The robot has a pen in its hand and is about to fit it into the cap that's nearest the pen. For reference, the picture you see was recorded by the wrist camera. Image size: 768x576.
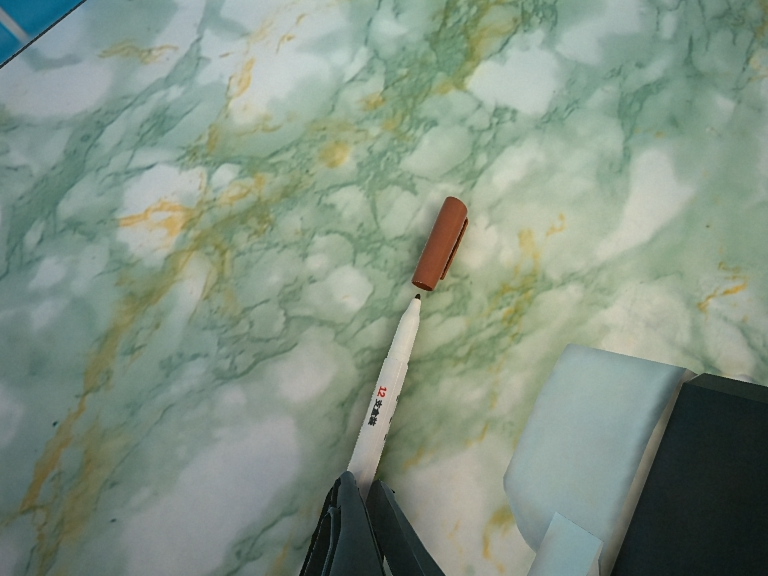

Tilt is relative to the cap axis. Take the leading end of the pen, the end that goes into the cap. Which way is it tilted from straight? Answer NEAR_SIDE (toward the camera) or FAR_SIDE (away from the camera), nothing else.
FAR_SIDE

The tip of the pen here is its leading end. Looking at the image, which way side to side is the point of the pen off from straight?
Left

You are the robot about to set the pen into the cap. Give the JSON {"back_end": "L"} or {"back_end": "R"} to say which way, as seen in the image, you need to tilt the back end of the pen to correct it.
{"back_end": "L"}

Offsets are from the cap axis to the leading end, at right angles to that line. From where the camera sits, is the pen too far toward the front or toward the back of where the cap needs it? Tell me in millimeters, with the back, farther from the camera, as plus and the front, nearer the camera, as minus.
+4.9 mm
